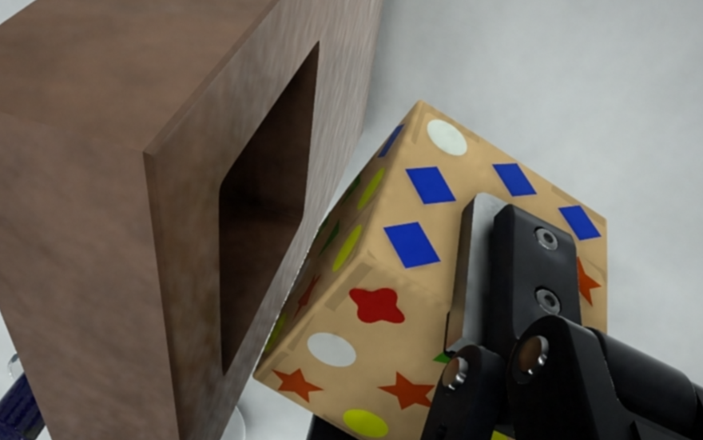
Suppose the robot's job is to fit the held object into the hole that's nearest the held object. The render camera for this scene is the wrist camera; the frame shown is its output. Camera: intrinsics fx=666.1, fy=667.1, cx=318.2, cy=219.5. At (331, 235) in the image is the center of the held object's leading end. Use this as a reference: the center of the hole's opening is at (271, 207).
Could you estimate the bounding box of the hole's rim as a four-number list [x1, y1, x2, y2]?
[216, 33, 320, 382]
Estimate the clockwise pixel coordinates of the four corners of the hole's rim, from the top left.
(320, 33), (303, 218), (222, 382), (216, 189)
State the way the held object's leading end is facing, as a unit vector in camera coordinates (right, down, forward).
[-0.85, -0.52, -0.11]
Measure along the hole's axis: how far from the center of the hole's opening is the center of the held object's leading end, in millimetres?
15.3 mm
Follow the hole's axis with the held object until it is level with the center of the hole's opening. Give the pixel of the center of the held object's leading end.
(268, 217)
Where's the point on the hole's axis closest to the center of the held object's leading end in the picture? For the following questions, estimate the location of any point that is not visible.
(334, 225)
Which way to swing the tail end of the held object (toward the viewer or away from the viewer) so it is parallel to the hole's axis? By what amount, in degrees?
Toward, 16°
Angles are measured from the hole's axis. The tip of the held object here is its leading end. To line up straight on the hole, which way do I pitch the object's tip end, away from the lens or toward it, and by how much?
Away from the lens, 16°
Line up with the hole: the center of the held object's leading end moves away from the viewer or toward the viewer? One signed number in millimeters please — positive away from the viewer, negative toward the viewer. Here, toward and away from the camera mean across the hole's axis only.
0.5
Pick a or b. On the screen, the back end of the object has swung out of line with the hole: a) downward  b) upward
a
